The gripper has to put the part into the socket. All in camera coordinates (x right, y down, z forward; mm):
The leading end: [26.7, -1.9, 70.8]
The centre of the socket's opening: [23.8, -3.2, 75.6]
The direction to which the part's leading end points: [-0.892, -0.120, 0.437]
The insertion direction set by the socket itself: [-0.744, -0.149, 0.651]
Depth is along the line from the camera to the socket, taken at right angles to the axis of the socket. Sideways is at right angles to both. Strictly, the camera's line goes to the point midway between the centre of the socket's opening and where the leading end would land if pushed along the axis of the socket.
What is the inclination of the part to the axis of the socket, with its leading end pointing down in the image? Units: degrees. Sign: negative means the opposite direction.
2
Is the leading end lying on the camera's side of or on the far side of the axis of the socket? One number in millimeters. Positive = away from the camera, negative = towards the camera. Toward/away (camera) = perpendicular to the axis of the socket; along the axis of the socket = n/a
-1.7
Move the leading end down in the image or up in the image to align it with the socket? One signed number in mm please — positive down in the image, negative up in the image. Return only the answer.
-0.5
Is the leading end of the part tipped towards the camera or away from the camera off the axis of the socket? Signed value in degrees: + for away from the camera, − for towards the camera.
-15
